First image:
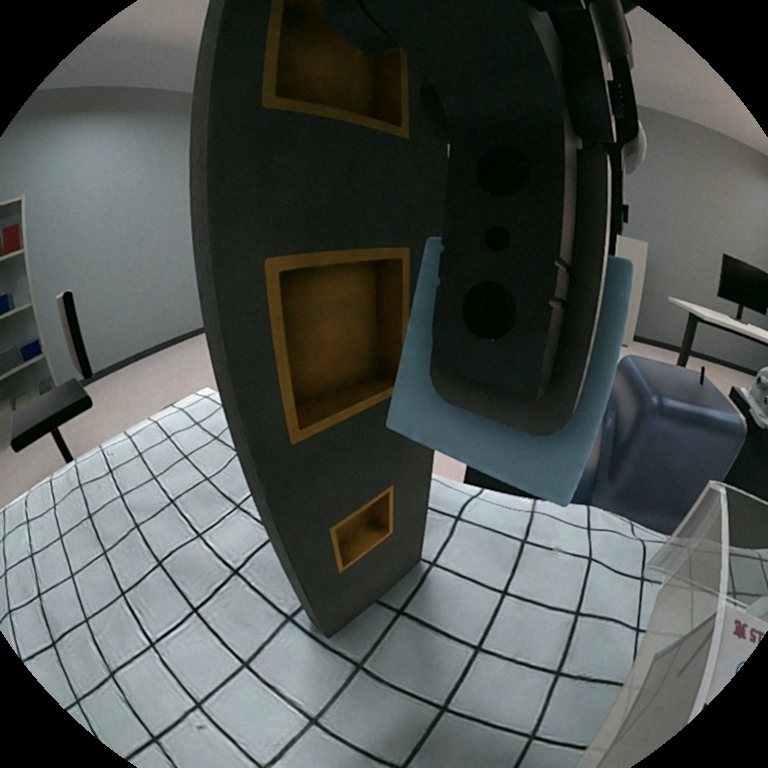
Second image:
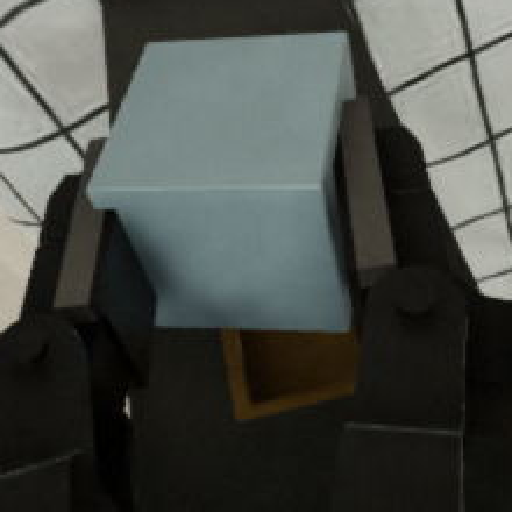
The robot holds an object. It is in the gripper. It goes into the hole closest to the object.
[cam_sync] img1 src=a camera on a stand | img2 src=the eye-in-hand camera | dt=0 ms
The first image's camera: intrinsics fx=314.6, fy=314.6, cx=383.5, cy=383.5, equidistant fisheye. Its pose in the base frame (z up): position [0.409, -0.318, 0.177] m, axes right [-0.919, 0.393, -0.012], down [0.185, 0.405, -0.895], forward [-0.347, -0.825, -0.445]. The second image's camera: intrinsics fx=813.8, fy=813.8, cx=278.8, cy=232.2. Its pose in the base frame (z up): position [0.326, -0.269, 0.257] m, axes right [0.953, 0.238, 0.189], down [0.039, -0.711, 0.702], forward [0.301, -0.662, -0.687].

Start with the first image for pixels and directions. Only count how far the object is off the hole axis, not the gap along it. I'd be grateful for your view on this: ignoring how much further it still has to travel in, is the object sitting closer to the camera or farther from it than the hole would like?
farther
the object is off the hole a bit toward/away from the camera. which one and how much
away, 7.2 mm
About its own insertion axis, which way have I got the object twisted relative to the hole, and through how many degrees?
Clockwise, through 20 degrees.
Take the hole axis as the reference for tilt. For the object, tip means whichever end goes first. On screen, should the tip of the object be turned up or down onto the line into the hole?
up
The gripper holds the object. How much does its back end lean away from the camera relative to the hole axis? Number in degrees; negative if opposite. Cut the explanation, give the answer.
+2
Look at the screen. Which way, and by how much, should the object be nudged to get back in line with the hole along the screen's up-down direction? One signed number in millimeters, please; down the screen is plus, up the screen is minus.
+5.7 mm
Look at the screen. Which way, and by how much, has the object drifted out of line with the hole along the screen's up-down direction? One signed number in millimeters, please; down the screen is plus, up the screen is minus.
-5.7 mm
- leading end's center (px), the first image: [451, 341]
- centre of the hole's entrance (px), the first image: [352, 338]
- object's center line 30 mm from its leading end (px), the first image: [584, 378]
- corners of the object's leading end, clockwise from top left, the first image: [425, 236], [495, 285], [465, 411], [383, 426]
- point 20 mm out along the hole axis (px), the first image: [414, 357]
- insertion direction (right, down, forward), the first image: [-0.71, -0.31, 0.63]
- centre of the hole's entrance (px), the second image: [322, 306]
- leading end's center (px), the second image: [265, 250]
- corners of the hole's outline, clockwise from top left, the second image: [221, 260], [384, 222], [438, 359], [248, 405]
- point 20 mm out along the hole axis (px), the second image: [311, 243]
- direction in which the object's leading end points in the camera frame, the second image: [0.17, 0.65, 0.74]
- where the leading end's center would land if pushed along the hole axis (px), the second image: [282, 324]
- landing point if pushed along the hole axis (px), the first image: [377, 322]
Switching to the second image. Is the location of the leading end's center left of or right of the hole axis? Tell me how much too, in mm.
left, 8.8 mm
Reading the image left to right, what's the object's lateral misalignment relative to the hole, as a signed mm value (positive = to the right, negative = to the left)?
-8.8 mm
